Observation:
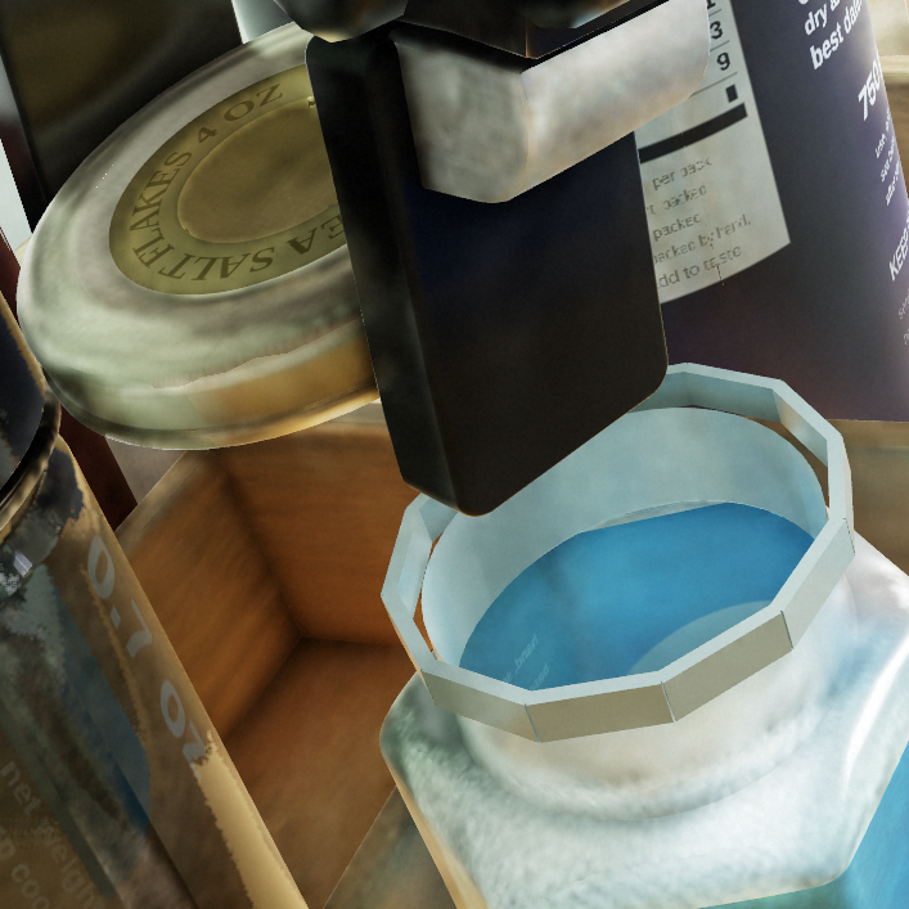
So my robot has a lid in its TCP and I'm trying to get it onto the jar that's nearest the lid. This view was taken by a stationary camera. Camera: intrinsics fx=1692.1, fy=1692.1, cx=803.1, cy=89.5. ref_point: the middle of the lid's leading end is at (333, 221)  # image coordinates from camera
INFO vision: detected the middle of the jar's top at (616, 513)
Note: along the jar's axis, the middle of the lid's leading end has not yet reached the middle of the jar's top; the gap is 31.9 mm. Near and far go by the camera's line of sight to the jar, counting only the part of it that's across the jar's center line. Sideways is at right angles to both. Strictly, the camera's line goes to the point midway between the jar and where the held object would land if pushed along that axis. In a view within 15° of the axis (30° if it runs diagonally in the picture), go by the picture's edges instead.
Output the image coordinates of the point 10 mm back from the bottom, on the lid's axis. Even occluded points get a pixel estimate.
(280, 130)

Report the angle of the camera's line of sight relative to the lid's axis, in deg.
58

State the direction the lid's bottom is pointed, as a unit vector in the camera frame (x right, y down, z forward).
[0.28, 0.78, 0.56]

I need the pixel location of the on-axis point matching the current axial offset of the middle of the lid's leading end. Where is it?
(517, 217)

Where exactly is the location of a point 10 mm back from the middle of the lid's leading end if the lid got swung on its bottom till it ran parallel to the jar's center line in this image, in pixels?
(293, 119)

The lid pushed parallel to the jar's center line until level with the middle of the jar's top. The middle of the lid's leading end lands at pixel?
(445, 505)

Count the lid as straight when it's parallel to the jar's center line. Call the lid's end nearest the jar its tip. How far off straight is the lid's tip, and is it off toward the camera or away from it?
6°, away from the camera

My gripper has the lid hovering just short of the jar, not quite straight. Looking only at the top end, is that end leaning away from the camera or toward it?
Toward the camera.

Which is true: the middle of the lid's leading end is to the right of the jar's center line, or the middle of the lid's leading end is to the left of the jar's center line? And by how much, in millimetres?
14.0 mm left

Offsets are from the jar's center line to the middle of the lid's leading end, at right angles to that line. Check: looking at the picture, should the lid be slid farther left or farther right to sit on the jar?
Farther right

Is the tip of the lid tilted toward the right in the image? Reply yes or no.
yes

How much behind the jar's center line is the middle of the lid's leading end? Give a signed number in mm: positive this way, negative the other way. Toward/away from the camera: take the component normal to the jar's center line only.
10.7

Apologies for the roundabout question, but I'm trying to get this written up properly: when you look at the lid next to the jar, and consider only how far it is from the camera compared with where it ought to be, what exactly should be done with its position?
Move it closer to the camera
